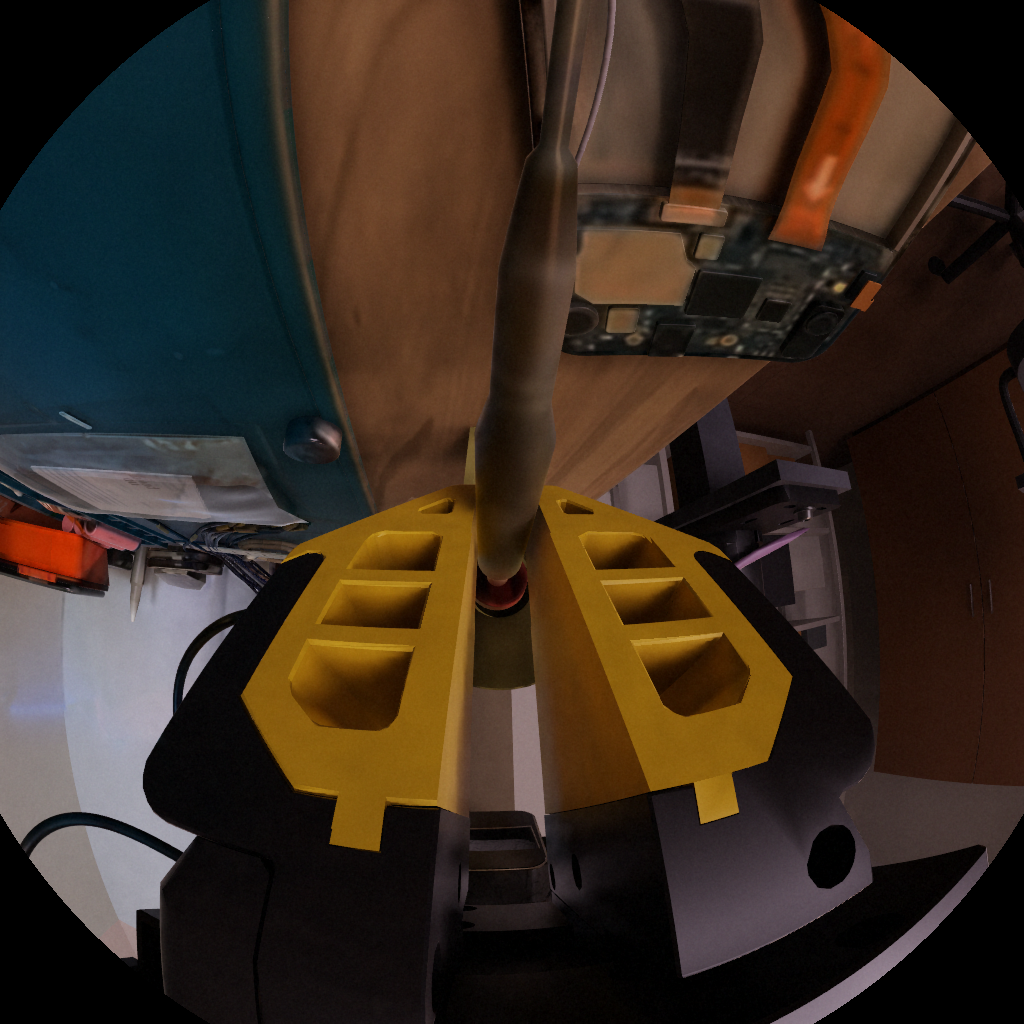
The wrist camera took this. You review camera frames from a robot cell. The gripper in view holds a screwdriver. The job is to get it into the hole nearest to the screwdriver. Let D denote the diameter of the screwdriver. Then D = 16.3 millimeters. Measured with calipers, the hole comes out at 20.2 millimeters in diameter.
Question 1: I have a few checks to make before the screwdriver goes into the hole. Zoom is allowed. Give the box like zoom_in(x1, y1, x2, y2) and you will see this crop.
zoom_in(410, 490, 570, 650)
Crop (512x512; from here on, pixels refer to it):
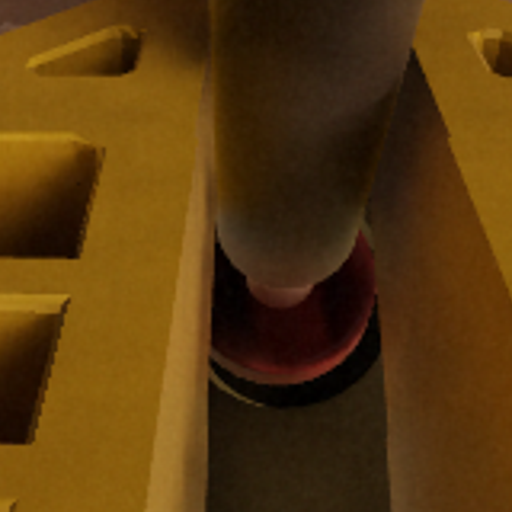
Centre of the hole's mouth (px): (284, 297)
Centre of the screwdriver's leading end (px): (277, 296)
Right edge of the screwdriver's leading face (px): (370, 298)
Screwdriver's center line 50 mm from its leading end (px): (309, 43)
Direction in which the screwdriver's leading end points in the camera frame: [-0.07, 0.43, 0.90]
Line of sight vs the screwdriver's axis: 15°
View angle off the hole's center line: 6°
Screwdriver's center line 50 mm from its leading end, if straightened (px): (214, 201)
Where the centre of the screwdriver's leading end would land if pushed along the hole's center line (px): (280, 300)
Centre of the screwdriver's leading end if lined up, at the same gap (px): (281, 293)
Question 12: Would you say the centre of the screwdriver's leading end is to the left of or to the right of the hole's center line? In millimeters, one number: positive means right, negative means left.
-0.4
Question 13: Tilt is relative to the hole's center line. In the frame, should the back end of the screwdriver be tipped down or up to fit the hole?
down
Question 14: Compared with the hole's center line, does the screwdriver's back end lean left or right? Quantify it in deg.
Right, 5°
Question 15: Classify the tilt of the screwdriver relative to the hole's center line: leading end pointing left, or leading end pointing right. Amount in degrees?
Left, 5°
